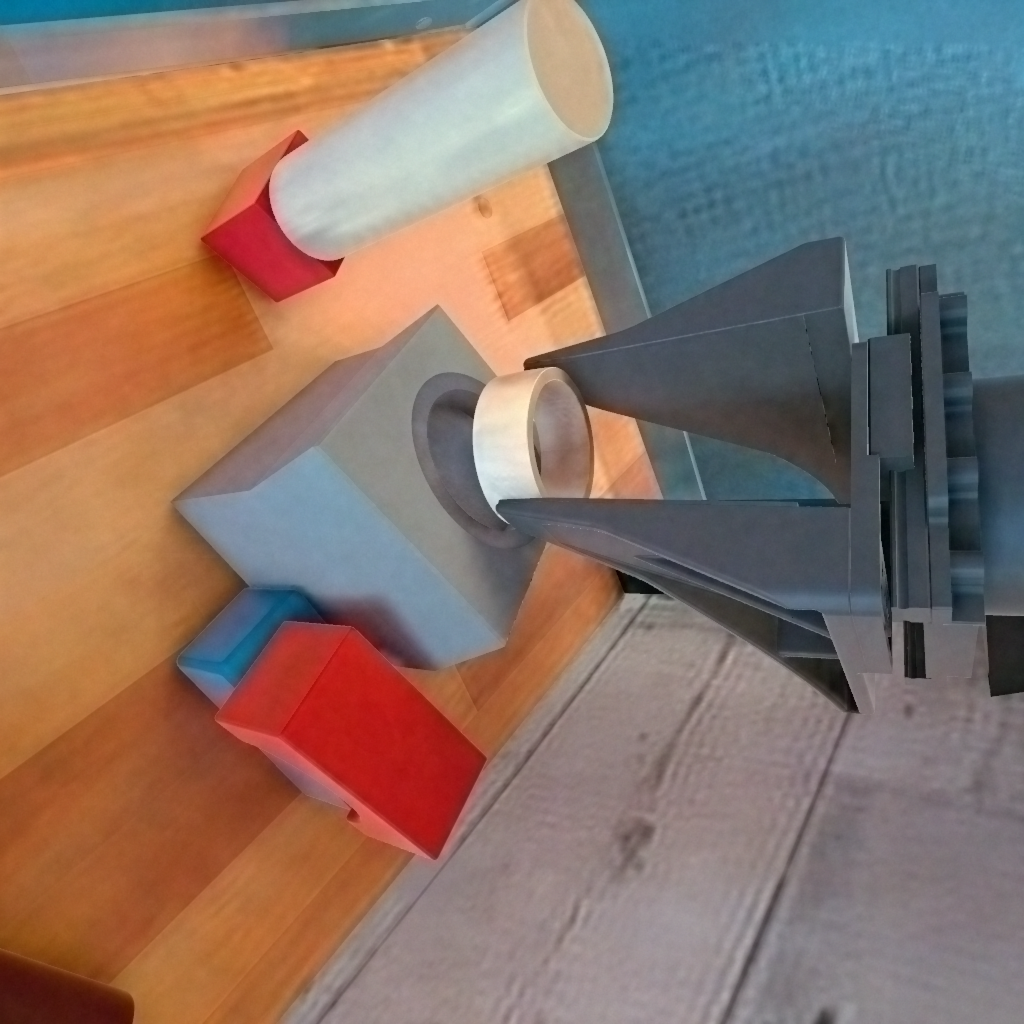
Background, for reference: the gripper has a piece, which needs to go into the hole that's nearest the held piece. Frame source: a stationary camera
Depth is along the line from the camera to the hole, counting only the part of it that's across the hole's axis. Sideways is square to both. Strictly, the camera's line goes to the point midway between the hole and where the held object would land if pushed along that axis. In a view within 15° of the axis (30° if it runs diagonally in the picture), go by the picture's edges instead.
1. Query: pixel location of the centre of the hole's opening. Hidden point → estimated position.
(484, 458)
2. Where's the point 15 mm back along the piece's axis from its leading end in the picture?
(563, 444)
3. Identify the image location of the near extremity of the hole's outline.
(442, 482)
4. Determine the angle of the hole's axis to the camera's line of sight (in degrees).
54 deg
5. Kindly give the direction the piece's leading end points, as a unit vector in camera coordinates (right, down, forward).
[-0.87, 0.07, 0.49]
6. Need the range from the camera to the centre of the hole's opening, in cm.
21.2 cm
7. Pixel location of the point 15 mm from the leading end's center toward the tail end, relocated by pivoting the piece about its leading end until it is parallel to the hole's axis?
(555, 427)
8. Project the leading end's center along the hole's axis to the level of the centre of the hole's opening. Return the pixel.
(486, 465)
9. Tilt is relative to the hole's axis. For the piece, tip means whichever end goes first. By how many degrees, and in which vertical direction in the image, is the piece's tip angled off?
19° up
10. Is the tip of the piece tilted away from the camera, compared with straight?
No
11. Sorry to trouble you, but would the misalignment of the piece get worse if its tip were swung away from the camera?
No
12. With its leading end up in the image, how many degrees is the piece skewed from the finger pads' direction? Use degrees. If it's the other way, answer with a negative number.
-1
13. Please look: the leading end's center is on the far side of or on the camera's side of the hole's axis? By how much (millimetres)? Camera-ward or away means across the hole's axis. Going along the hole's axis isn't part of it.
Camera's side, 0.7 mm
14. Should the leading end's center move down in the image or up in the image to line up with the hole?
Up
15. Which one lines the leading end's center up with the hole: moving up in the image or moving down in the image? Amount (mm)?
Up, 1.7 mm
